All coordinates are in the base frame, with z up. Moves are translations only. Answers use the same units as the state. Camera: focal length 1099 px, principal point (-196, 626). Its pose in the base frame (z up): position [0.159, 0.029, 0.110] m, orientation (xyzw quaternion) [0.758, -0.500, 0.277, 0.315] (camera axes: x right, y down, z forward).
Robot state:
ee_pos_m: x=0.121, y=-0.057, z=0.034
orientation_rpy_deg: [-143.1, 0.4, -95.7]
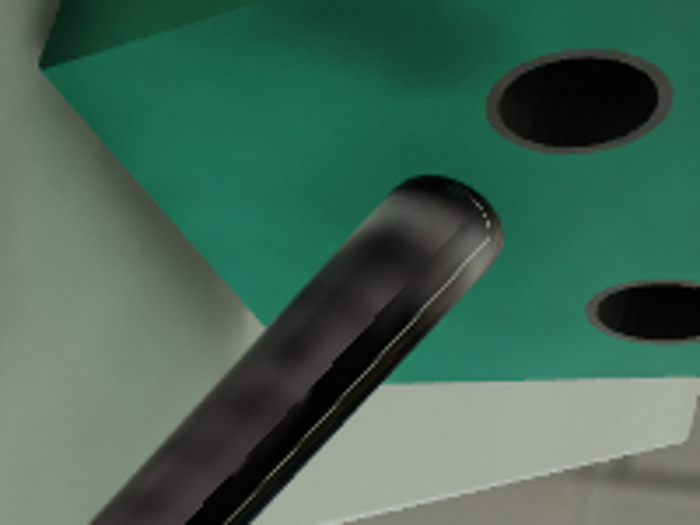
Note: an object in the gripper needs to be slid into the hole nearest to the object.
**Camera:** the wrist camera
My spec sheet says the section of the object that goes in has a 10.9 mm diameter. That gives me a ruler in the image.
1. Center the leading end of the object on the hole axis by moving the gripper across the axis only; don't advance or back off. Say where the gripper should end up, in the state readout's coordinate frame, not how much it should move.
x=0.121, y=-0.058, z=0.040
